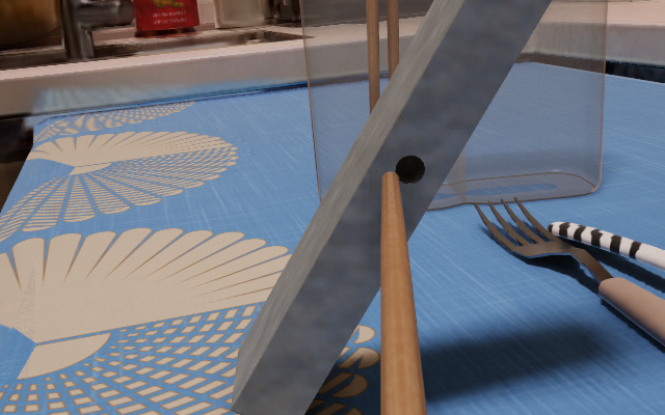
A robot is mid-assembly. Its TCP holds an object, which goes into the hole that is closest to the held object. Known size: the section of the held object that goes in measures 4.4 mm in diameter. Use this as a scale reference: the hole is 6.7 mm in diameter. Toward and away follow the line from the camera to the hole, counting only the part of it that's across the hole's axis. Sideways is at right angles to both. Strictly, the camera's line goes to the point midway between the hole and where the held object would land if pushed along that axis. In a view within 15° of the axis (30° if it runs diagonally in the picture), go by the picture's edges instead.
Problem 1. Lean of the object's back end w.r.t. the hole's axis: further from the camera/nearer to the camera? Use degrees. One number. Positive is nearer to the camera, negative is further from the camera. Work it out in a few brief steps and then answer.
Leading end at (390, 177)
50 mm back along its center line: (396, 292)
If it were straight, that would be at (431, 256)
The difference has a component of 15.4 px further from the camera
At about 5.84 px/mm, that's 15.4 / 5.84 = 2.6 mm
Its back end leans asin(2.6 / 50) = 3° that way, so its leading end points nearer to the camera
Final answer: -3
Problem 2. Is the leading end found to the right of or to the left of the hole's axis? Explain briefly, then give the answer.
Leading end at (390, 177), hole at (410, 169)
Gap along the axis ≈ 4.6 mm
Pushed straight in, it lands at (387, 172)
Its miss has a component of 20.9 px to the left
Scale that way ≈ 4.44 px/mm
Offset = 20.9 / 4.44 = 4.7 mm
Final answer: left
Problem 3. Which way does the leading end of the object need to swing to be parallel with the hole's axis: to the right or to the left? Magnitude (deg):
left, 9°
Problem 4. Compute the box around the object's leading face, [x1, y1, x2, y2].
[381, 169, 398, 185]
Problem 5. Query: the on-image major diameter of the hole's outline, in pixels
30 px
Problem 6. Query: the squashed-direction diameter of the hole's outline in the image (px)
28 px
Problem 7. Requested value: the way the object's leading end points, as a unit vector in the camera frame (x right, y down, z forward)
[0.05, -0.40, 0.91]
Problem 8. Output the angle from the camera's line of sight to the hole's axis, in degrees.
17°
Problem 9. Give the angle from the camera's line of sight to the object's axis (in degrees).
22°
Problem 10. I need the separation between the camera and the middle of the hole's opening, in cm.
17.2 cm
